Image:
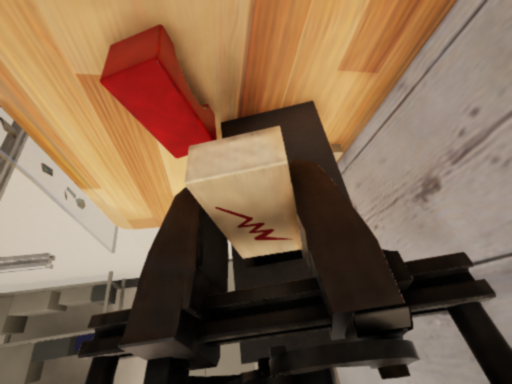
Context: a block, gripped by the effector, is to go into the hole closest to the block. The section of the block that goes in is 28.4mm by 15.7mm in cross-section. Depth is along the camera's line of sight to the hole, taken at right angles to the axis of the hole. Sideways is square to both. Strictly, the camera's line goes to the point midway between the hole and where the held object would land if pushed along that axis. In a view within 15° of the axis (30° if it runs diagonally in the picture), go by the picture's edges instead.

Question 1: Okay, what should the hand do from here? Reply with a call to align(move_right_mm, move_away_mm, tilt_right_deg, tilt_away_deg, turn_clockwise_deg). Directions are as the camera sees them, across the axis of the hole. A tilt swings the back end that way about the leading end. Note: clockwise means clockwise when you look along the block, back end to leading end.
align(-0.2, 0.0, 0, -7, -2)
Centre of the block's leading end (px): [270, 239]
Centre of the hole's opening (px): [272, 245]
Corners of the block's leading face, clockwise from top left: [241, 230], [296, 220], [302, 250], [243, 259]
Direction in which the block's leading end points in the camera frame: [0.21, 0.56, 0.80]
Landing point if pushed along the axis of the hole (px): [272, 245]
